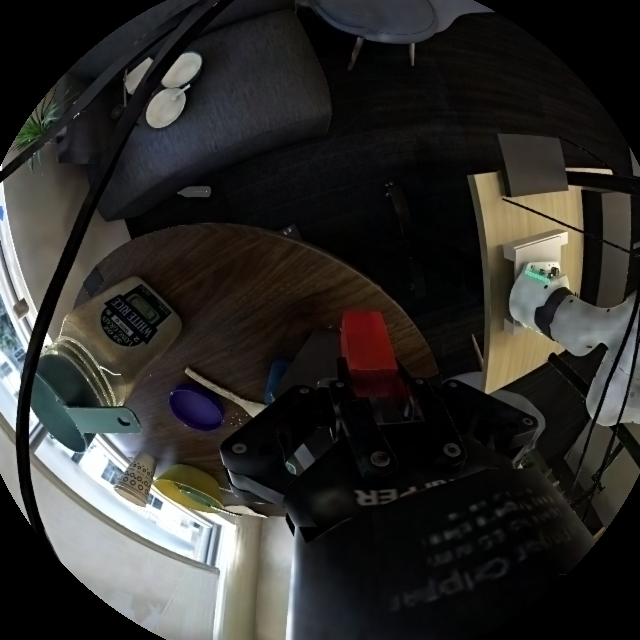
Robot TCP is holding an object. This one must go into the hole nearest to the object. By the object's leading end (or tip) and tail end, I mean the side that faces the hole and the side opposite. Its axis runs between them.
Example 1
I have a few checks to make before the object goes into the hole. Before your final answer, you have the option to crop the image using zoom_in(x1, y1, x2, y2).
zoom_in(270, 270, 450, 450)
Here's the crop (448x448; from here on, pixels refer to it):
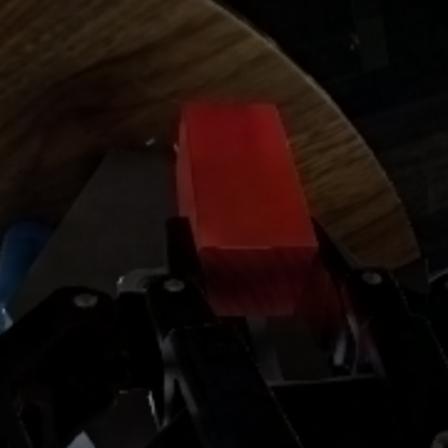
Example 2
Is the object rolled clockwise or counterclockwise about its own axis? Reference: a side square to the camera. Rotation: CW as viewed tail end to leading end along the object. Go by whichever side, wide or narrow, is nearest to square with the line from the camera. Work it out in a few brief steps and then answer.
Across its leading end, its midline runs from [180, 236] to [275, 236]
Square to the camera, that would run from [181, 226] to [276, 245]
So it's rolled about 15° counterclockwise
So: counterclockwise
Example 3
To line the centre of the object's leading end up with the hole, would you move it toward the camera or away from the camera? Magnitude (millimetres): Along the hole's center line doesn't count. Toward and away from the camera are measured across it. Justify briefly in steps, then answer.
Leading end at [229, 236], hole at [216, 312]
Gap along the axis ≈ 26.6 mm
Pushed straight in, it lands at [217, 301]
Its miss has a component of 11.1 px away from the camera
Scale that way ≈ 2.04 px/mm
Offset = 11.1 / 2.04 = 5.4 mm
So: 5.4 mm toward
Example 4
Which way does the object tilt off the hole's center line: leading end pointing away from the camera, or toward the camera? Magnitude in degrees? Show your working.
If it were straight, the object would be seen about 55° from end-on
It's seen about 43° from end-on
Its tail end leans 55 - 43 = 12° toward the camera, so its leading end points away from the camera
So: 12° away
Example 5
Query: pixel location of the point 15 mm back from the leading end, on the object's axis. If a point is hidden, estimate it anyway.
[236, 201]
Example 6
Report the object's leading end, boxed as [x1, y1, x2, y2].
[175, 170, 293, 318]
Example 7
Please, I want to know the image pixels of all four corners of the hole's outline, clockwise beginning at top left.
[160, 252], [246, 253], [283, 383], [175, 386]
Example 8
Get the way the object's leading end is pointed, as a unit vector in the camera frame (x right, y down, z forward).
[-0.02, 0.79, 0.61]
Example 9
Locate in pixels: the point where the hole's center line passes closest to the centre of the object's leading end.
[228, 247]
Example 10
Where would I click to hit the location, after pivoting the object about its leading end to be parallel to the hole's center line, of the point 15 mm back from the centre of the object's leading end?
[236, 194]
